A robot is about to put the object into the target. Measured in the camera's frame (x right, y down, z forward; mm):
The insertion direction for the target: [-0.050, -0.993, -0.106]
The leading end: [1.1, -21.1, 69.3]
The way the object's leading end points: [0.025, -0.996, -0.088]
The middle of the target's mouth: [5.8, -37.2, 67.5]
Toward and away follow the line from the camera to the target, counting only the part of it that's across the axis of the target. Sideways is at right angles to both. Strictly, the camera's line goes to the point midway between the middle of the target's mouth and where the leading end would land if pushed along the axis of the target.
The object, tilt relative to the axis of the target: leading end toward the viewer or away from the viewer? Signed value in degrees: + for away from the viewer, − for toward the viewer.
+1
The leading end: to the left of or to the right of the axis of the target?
Left
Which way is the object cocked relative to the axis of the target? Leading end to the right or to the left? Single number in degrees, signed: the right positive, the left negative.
+4
